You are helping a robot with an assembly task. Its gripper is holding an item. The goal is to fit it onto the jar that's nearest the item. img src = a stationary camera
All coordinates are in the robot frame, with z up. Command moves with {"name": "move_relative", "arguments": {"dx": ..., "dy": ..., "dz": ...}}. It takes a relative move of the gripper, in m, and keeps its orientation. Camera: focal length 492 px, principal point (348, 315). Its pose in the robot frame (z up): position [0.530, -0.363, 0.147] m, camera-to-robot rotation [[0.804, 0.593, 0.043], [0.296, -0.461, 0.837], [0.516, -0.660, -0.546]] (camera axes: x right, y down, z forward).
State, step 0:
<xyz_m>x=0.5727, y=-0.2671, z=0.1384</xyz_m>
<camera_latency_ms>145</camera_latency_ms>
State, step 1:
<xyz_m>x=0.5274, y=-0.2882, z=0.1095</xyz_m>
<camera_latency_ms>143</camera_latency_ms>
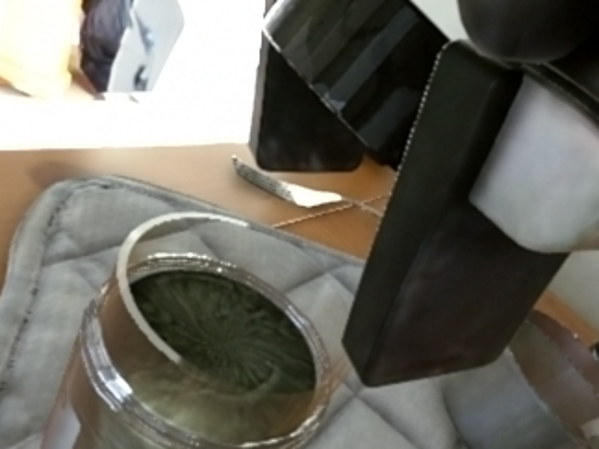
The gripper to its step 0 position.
{"name": "move_relative", "arguments": {"dx": 0.0453, "dy": 0.0211, "dz": 0.0289}}

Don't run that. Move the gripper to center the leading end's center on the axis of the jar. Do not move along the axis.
{"name": "move_relative", "arguments": {"dx": -0.0041, "dy": -0.0094, "dz": 0.0000}}

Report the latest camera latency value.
143 ms

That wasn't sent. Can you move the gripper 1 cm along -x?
{"name": "move_relative", "arguments": {"dx": -0.0100, "dy": 0.0000, "dz": 0.0000}}
